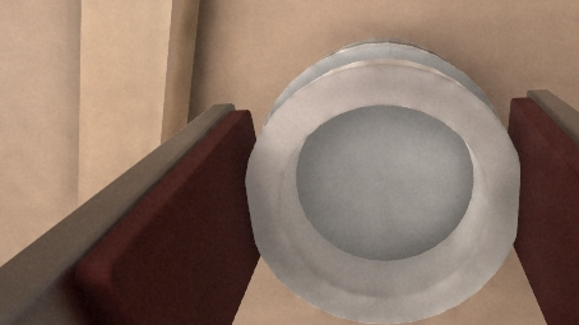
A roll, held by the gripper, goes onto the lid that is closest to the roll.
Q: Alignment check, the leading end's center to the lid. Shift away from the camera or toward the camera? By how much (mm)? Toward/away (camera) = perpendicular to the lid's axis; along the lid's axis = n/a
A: 0 mm

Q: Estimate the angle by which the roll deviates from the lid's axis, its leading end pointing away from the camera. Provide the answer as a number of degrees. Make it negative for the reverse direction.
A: 0.2
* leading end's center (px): (384, 182)
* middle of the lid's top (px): (383, 179)
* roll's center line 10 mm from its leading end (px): (384, 202)
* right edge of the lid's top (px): (511, 180)
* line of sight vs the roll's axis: 19.7°

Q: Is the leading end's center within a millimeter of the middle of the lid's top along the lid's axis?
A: yes
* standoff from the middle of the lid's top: 1 mm
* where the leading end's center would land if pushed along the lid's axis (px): (384, 180)
